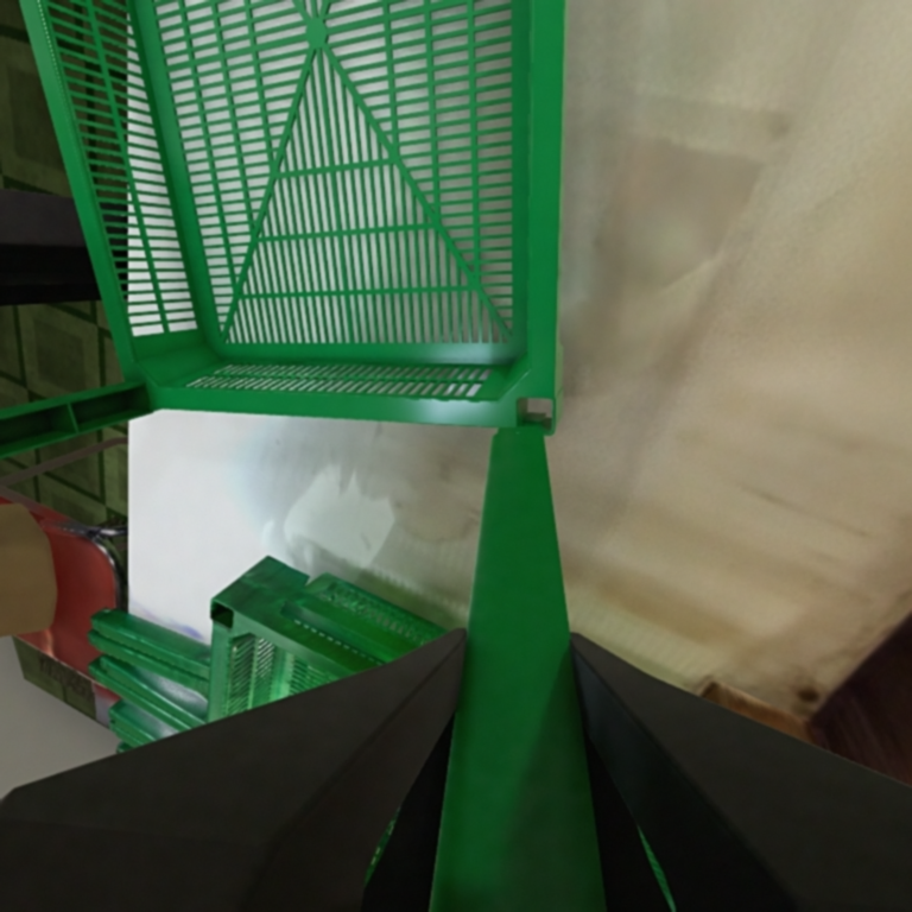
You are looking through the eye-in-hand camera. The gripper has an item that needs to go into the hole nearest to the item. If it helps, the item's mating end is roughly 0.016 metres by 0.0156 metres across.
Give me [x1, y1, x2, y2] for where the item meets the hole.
[430, 370, 600, 540]
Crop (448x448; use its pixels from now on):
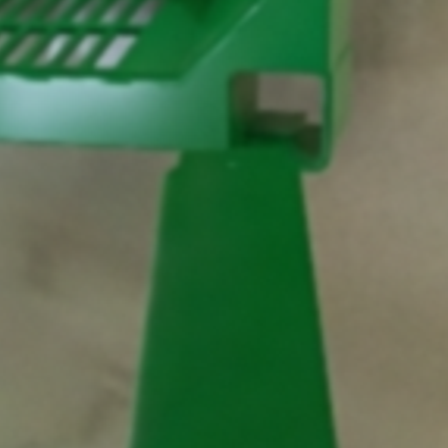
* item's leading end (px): x=231, y=196
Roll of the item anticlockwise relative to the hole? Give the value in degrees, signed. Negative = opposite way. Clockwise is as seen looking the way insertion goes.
0.6
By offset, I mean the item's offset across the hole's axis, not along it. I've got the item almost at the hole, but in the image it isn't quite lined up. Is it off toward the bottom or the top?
bottom
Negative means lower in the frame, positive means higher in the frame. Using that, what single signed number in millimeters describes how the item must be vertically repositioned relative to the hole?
+2 mm
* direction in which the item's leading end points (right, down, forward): [0.11, -0.40, 0.91]
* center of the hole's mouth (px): x=275, y=118
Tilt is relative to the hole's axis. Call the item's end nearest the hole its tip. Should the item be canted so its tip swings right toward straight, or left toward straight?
Right
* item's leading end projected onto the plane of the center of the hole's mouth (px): x=273, y=132
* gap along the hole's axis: 35 mm
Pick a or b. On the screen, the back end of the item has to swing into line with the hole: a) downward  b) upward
b
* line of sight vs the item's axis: 22.3 degrees
